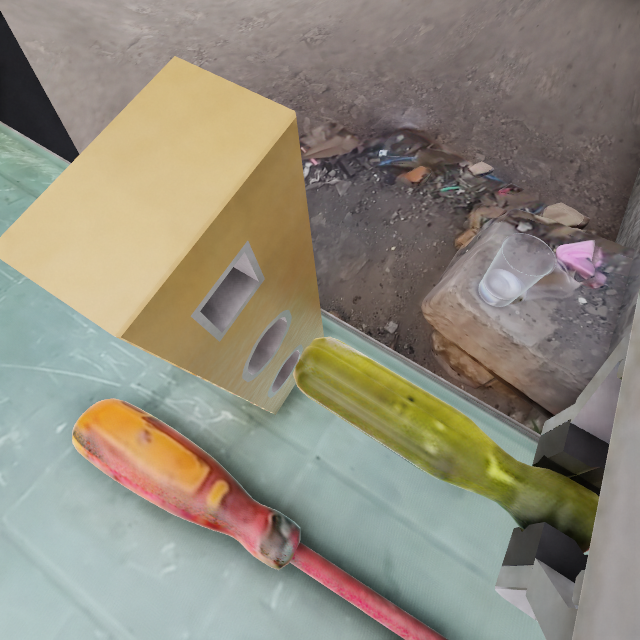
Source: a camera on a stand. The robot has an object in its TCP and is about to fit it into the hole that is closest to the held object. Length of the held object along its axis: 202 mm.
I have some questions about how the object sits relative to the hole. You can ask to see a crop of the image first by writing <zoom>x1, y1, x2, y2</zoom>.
<zoom>180, 190, 520, 530</zoom>
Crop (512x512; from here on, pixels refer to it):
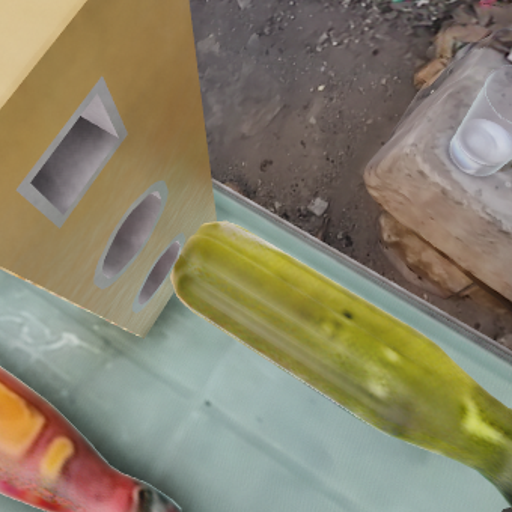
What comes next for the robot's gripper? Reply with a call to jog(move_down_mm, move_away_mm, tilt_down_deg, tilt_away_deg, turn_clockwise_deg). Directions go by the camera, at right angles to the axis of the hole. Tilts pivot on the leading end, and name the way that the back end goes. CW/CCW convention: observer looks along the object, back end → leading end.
jog(3.0, 9.2, 0, 3, 0)
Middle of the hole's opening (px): [133, 235]
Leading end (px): [189, 252]
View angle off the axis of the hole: 74°
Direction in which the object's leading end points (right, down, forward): [-0.84, -0.48, 0.25]
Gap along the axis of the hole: 14.4 mm
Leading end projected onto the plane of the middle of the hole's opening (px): [130, 216]
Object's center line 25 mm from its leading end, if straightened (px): [300, 320]
